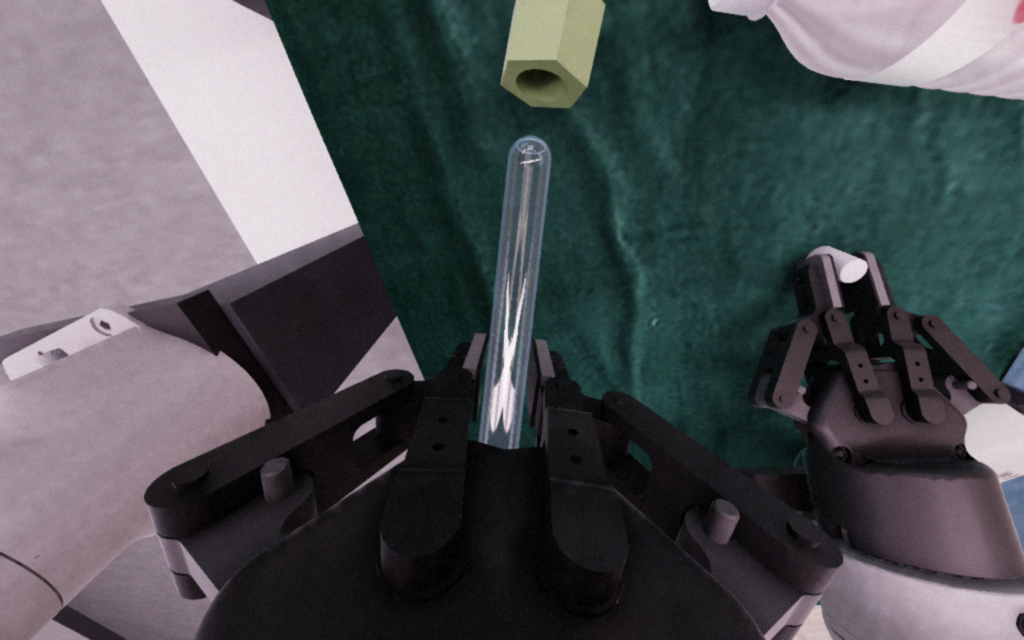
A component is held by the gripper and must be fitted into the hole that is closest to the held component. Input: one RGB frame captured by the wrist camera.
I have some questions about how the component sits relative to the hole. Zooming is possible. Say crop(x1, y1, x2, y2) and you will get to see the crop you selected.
crop(410, 20, 690, 300)
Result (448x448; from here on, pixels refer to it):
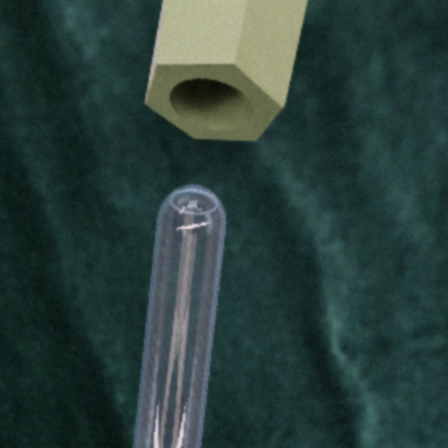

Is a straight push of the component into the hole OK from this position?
No. Tilt the component's back end 5° left and 6° farther from the camera, pivoting on its leading end. Shift the component 1.7 mm farther from the camera. Then push it straight in.
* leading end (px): (195, 189)
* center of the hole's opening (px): (211, 106)
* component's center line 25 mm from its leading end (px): (185, 282)
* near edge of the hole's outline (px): (216, 80)
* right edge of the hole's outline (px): (252, 116)
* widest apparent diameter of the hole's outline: 86 px
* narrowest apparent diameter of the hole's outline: 49 px
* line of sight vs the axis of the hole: 63°
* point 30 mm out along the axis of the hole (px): (188, 222)
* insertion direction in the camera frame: [0.20, -0.97, -0.16]
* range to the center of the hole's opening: 17.1 cm
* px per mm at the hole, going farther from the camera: 2.1
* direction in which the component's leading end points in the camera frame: [0.11, -0.99, -0.06]
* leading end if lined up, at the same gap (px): (194, 191)
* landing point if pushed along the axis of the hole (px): (212, 102)
